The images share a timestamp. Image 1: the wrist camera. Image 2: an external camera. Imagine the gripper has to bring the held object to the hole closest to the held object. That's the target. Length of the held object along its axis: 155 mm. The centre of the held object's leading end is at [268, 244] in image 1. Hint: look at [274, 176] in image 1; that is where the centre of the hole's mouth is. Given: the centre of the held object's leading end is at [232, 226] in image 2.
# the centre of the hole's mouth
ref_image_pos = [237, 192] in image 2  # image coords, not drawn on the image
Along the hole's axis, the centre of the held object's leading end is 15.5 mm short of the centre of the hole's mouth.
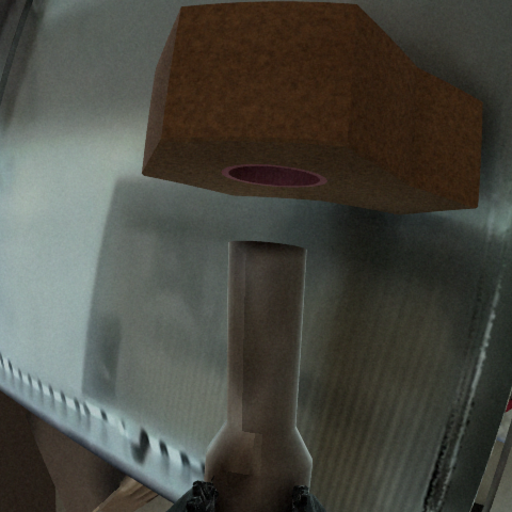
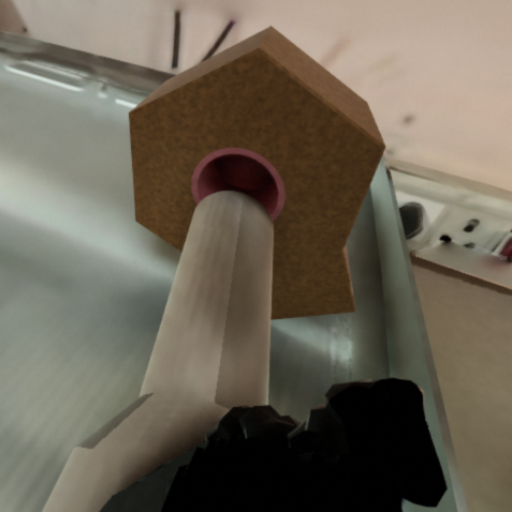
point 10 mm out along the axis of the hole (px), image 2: [230, 215]
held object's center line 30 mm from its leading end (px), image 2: [202, 353]
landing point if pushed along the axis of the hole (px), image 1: [274, 174]
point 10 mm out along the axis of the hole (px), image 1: [270, 220]
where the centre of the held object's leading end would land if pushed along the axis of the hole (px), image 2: [243, 187]
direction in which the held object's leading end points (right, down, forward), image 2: [0.26, -0.55, 0.79]

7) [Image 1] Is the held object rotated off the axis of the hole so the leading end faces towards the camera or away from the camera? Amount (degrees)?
away, 3°

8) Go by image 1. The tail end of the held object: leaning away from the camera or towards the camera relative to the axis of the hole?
towards

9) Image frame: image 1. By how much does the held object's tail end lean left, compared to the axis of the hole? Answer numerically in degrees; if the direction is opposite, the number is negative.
0
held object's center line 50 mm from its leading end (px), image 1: [249, 468]

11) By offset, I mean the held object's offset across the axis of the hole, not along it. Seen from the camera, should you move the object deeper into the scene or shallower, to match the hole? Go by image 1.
Deeper

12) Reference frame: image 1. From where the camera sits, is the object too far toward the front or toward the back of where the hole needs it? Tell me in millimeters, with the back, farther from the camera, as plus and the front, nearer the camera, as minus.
-2.0 mm
